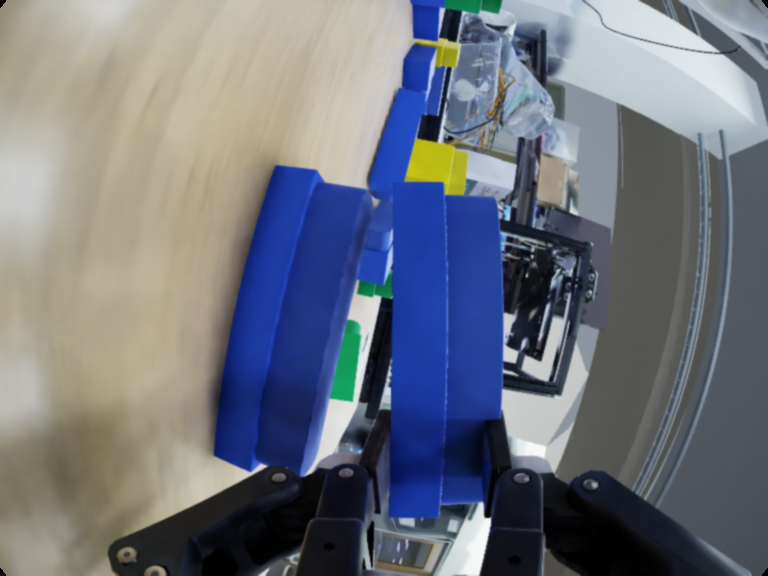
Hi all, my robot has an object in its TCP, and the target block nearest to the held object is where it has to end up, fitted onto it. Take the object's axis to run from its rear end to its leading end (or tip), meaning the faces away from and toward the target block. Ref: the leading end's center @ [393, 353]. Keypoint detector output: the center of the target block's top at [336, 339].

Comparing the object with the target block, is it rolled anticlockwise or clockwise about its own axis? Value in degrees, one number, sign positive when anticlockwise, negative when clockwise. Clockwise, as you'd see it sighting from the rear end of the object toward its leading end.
-2

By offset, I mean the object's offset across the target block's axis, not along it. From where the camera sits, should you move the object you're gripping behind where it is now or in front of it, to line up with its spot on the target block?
Behind

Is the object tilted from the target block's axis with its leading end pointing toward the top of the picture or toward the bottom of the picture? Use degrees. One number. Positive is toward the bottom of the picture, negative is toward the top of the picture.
13

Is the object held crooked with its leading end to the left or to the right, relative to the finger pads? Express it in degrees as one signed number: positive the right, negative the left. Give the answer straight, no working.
-82

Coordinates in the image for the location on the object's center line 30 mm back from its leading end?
[470, 353]

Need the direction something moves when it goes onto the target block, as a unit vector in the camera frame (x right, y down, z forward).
[-0.97, -0.22, 0.10]

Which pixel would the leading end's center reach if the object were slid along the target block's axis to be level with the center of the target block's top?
[334, 338]
